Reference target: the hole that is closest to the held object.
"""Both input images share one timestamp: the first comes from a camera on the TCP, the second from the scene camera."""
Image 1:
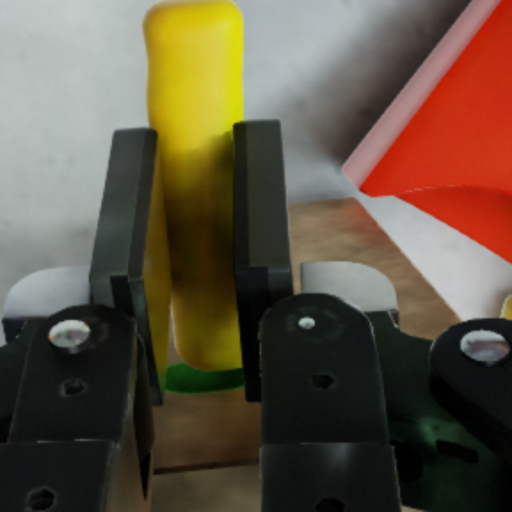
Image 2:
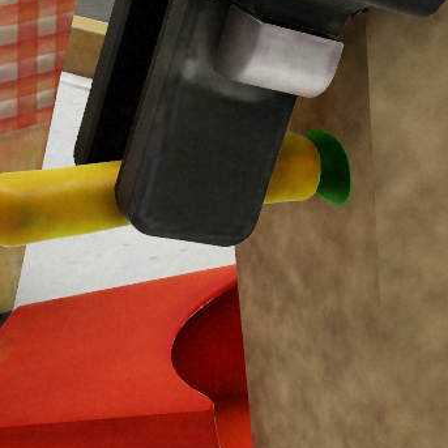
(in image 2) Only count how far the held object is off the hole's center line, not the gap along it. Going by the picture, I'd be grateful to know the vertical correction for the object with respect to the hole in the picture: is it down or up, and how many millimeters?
Down, 1.3 mm

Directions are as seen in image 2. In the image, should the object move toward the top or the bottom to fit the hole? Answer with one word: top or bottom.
bottom

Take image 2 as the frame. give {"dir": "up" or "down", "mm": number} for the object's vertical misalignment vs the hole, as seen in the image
{"dir": "up", "mm": 1.3}

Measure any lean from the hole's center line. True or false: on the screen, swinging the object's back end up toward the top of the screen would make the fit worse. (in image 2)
True

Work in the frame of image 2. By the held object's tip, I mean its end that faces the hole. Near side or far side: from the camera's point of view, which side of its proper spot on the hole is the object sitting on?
Far side

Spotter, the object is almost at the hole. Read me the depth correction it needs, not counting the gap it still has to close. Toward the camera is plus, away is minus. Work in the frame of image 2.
+1.9 mm

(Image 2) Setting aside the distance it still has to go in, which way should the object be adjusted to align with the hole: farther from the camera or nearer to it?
Nearer
